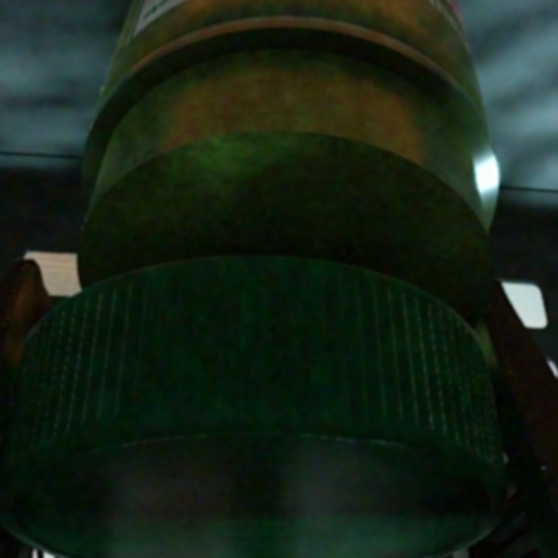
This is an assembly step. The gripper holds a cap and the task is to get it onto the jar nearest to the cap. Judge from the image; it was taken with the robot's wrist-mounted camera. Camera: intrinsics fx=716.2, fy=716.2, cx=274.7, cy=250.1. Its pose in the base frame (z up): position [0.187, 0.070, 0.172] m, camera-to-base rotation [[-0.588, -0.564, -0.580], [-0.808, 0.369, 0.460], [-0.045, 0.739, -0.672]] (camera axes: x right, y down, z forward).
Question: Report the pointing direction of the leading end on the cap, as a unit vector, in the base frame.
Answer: [0.11, -0.01, -0.99]
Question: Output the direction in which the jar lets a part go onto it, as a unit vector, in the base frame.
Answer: [0.00, 0.00, -1.00]
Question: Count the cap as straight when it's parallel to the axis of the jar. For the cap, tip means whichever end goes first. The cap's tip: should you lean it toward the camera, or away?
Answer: away
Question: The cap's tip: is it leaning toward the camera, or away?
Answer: toward
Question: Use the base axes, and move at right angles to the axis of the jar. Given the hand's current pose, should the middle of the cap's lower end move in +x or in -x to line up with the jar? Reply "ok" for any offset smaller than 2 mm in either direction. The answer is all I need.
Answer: +x
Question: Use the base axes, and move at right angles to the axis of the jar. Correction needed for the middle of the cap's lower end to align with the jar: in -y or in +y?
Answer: -y
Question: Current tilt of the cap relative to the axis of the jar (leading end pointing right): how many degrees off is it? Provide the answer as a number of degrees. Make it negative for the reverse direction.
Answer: -3.4
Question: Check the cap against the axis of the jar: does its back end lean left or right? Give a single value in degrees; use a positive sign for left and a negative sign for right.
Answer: -3.4
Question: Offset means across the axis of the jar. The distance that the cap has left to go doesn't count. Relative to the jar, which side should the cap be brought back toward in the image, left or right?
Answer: Right
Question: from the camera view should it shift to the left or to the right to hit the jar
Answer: to the right
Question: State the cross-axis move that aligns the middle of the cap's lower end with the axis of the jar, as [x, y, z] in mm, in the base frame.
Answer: [6.8, -9.9, 0.0]
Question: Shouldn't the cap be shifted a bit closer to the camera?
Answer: Yes
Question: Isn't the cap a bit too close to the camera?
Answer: No
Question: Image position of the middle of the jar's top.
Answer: (284, 295)
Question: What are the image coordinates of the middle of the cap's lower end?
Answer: (254, 389)
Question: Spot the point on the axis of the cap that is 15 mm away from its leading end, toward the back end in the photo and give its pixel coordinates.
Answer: (253, 490)
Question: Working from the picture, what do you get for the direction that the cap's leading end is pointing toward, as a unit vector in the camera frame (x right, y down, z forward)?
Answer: [-0.01, -0.80, 0.60]
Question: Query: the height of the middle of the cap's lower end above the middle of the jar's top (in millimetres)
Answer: 9.0
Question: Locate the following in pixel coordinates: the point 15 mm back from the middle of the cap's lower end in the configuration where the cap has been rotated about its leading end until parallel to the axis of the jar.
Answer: (247, 486)
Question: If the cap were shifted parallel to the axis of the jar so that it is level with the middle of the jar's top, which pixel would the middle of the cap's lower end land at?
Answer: (258, 339)
